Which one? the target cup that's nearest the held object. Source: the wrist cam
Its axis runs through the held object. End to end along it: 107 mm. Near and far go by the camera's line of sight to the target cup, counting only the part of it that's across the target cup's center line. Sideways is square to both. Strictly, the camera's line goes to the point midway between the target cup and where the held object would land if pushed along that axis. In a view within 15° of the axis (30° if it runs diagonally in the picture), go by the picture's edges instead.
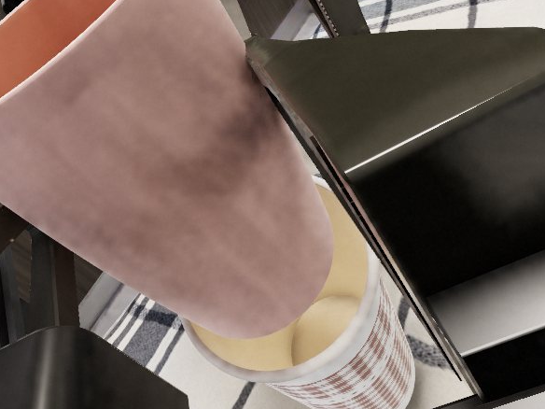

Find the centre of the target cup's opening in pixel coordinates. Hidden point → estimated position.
[262, 257]

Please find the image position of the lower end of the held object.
[250, 249]

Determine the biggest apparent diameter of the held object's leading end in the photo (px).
170 px

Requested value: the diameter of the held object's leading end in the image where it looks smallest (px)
145 px

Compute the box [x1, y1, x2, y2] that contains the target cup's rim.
[180, 175, 367, 369]

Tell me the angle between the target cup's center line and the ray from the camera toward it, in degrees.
36 degrees

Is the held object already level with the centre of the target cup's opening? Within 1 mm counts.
No

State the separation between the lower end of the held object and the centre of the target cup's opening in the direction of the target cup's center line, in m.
0.004 m

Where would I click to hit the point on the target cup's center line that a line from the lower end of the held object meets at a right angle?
[258, 251]

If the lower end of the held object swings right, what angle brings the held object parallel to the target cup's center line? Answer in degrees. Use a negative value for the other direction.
0

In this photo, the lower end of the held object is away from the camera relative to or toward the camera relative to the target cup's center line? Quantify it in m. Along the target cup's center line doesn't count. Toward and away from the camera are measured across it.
Away, 0.003 m

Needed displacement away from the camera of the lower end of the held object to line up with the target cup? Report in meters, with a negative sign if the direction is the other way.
-0.003

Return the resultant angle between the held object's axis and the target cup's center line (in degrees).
1 degree
